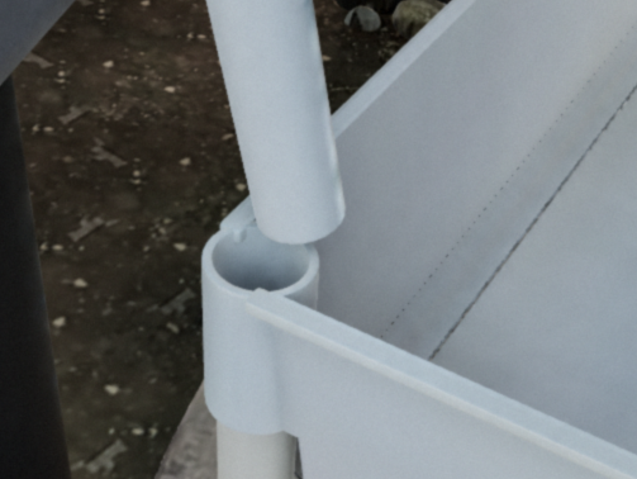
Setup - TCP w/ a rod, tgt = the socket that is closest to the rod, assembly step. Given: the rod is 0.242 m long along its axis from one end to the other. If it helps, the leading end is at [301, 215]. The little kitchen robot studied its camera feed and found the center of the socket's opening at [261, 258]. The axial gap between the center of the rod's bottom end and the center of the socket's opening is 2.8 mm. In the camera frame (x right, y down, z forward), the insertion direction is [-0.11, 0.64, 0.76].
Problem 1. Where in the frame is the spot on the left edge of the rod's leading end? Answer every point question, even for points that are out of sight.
[256, 219]

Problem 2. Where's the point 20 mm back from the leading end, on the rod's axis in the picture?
[280, 107]

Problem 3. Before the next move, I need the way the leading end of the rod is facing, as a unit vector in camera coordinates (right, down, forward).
[0.08, 0.63, 0.77]

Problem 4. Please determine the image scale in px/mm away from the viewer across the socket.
4.3

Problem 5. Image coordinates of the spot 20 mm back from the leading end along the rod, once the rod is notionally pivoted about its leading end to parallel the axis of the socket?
[306, 107]

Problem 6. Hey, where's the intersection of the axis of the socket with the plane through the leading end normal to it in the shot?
[261, 244]

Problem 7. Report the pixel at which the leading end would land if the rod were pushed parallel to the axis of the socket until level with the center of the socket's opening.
[300, 229]

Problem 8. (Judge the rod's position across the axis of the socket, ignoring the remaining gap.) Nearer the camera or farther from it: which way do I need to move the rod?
Nearer the camera.

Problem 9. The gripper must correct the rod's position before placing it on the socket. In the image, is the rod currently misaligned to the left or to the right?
To the right

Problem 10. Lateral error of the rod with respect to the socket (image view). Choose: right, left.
Right

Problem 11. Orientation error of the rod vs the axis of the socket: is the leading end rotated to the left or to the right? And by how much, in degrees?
11 degrees right

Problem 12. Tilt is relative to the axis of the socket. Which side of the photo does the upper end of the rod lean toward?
The left.
